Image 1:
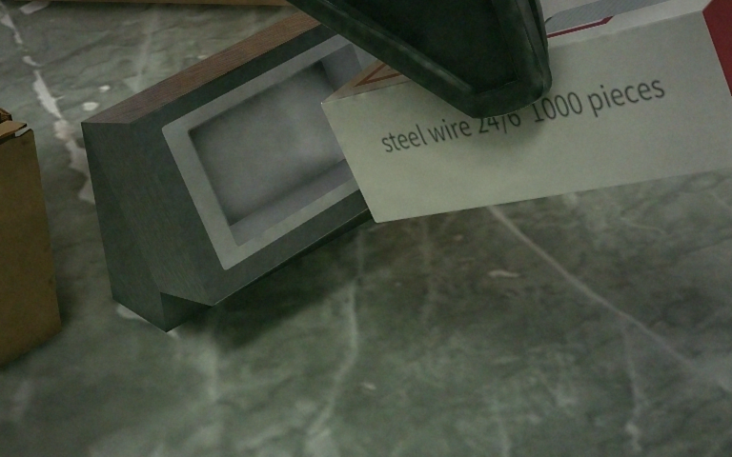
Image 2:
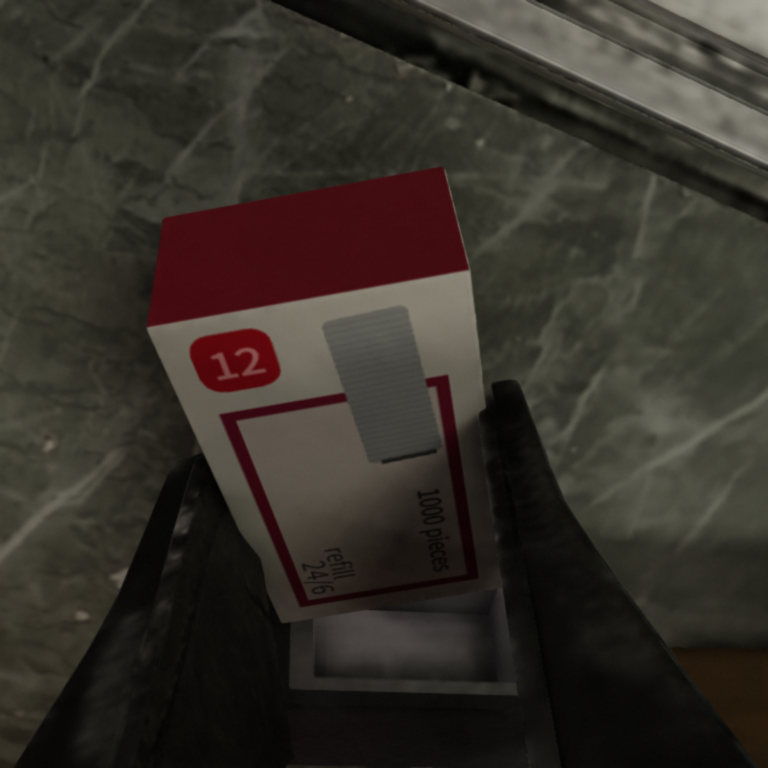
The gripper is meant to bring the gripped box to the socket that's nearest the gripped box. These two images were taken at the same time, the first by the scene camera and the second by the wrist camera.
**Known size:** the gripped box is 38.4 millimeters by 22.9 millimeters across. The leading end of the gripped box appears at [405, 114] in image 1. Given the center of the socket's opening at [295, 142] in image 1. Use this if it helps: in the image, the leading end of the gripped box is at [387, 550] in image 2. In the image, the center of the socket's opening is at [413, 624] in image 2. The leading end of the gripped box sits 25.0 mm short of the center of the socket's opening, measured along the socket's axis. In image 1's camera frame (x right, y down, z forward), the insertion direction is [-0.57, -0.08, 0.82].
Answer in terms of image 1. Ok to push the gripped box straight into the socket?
No. Tilt the gripped box's tail end 11° toward the bottom of the picture and 14° nearer to the camera, pivoting on its leading end. Move the gripped box 5.6 mm toward the bottom of the picture and 7.3 mm nearer to the camera. Then slide it straight in.
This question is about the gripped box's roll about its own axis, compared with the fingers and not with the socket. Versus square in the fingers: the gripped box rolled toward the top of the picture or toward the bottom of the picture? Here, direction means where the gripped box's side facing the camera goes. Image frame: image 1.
down
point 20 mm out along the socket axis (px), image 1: [355, 145]
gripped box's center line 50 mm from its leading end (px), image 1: [661, 57]
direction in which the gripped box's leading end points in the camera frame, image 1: [-0.75, 0.11, 0.66]
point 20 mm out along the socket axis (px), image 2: [431, 562]
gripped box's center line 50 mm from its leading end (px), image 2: [331, 345]
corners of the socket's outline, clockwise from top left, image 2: [313, 570], [501, 578], [520, 682], [312, 676]
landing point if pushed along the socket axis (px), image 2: [368, 630]
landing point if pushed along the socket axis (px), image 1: [328, 114]
